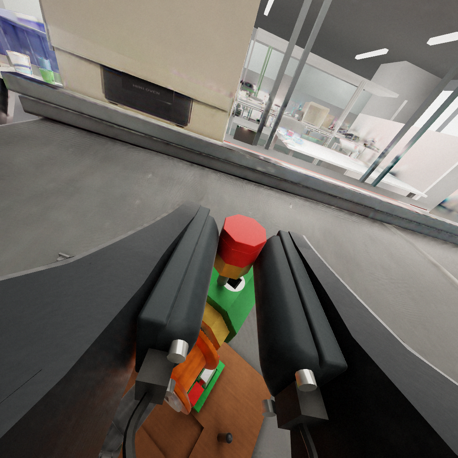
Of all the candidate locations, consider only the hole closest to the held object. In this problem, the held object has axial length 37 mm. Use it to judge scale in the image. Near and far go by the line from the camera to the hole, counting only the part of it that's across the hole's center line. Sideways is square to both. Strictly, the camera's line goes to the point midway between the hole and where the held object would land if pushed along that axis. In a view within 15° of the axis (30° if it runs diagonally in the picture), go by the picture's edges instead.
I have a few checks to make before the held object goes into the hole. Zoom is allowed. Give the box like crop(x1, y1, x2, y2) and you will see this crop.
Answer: crop(160, 230, 260, 330)
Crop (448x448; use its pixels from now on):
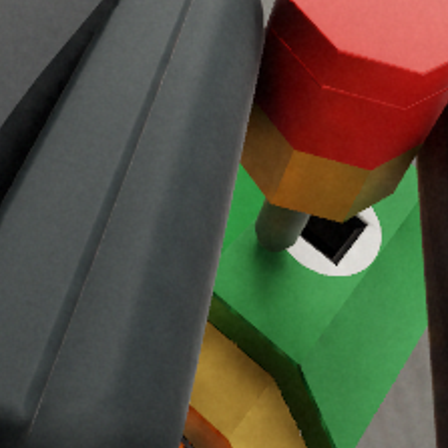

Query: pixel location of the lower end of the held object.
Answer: [272, 238]

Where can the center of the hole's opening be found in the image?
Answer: [328, 223]

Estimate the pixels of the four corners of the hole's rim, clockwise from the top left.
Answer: [321, 189], [365, 224], [336, 261], [289, 223]

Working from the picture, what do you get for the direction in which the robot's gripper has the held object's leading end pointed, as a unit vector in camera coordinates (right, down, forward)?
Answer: [-0.27, 0.73, 0.63]

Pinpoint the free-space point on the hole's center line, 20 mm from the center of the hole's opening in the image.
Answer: [390, 114]

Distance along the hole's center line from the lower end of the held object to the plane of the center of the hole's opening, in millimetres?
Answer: 1 mm

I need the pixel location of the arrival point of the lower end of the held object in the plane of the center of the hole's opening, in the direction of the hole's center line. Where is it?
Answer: [271, 242]

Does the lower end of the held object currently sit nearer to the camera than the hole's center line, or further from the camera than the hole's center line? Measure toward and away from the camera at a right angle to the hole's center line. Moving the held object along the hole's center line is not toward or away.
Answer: nearer

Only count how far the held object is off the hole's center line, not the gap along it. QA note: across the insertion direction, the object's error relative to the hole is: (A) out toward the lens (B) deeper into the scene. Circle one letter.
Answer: A

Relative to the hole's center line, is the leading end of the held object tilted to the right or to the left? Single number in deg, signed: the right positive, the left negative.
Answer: 1.0

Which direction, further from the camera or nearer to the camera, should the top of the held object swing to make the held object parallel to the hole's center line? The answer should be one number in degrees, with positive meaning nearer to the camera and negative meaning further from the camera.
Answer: -0.8

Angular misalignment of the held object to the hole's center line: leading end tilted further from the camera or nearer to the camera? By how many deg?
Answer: further, 0.8 deg

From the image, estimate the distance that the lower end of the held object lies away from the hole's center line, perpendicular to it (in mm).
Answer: 8 mm
